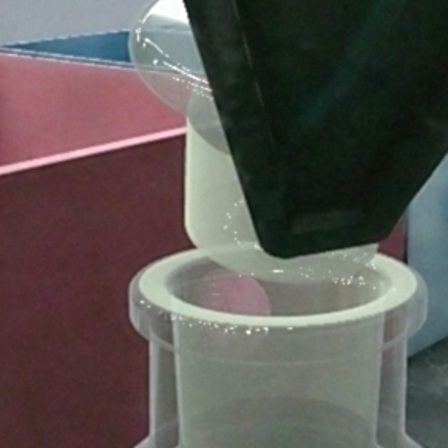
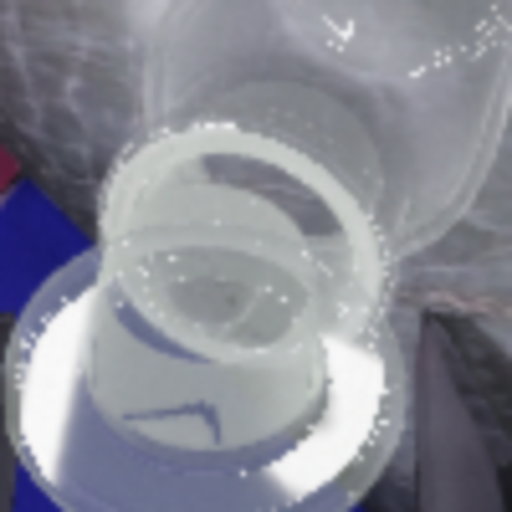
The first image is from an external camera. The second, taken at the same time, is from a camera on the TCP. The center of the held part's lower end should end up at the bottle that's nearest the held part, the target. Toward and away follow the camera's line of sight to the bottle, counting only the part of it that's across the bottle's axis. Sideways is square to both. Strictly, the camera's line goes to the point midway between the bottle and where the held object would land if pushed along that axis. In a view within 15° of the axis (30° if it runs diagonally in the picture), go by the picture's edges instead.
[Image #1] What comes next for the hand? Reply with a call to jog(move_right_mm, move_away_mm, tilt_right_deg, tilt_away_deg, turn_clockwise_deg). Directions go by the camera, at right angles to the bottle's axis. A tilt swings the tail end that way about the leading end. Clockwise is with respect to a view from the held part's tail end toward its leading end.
jog(-0.4, -2.0, -7, 17, 0)
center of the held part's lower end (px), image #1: (282, 227)
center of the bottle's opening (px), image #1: (279, 279)
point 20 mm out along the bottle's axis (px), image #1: (279, 107)
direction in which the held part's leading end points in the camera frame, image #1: [-0.14, 0.87, 0.47]
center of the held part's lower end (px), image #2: (207, 276)
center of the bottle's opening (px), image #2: (240, 254)
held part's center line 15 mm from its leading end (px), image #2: (205, 358)
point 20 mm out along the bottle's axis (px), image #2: (180, 369)
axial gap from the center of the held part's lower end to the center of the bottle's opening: 5.6 mm
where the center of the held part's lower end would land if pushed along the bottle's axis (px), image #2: (224, 246)
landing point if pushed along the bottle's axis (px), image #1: (282, 274)

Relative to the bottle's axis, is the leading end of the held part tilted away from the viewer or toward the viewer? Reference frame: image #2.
away
